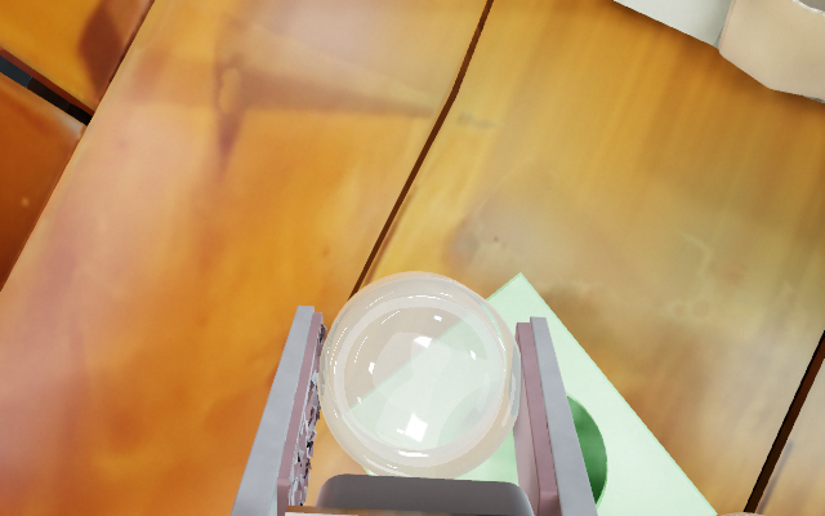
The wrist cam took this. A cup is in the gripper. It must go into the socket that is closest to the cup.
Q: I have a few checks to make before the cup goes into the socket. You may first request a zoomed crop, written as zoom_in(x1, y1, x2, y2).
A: zoom_in(240, 26, 730, 516)
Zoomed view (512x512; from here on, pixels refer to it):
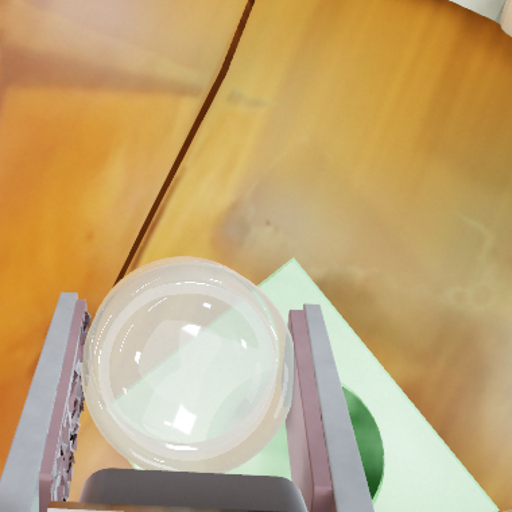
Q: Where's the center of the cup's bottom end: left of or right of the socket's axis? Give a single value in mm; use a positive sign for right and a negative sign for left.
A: -24.6
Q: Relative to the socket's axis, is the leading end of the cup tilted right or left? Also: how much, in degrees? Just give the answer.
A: left, 11 degrees
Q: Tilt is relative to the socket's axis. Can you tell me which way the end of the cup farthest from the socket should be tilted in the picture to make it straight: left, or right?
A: Left
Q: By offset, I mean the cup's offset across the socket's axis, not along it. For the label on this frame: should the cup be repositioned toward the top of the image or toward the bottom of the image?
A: Bottom
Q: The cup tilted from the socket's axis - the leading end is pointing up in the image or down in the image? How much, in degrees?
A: up, 8 degrees
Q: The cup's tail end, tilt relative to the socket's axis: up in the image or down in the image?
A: down
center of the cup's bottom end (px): [183, 352]
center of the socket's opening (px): [292, 457]
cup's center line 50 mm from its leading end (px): [187, 364]
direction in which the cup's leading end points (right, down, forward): [-0.01, 0.06, 1.00]
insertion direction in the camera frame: [0.19, 0.19, 0.96]
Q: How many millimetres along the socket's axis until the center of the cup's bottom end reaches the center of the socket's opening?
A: Hard to tell when looking along the axis: probably 11 to 41 mm. A look from the side would help.
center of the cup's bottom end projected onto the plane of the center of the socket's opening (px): [206, 362]
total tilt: 14 degrees
